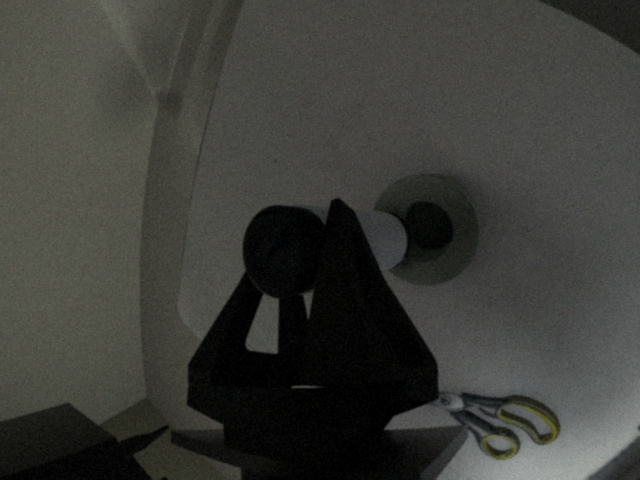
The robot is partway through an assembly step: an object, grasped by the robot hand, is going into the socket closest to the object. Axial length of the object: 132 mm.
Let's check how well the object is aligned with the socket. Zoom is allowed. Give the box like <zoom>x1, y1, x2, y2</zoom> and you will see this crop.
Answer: <zoom>230, 150, 540, 460</zoom>
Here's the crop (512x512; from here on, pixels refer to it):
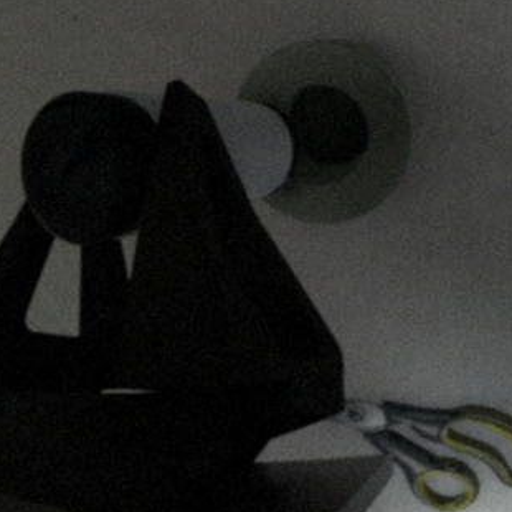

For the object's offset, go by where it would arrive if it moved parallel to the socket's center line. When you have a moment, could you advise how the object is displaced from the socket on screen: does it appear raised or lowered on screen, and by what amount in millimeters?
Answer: Lowered, 9 mm

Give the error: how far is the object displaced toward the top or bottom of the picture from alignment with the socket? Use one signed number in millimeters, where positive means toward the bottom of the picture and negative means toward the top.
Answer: +9 mm

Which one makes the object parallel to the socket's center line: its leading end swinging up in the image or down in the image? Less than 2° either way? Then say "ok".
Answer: Up

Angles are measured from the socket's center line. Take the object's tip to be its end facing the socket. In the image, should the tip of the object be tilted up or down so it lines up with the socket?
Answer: up

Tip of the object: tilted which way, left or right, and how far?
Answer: 2° to the right

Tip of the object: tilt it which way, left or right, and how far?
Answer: 2° to the left
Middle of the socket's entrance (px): [317, 135]
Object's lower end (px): [254, 150]
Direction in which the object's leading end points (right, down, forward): [0.53, -0.04, 0.85]

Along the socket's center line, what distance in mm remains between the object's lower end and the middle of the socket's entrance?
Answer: Unclear from this far: probably 0 to 17 mm. A closer look would settle it.
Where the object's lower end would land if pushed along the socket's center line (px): [257, 148]
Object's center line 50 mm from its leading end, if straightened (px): [210, 180]
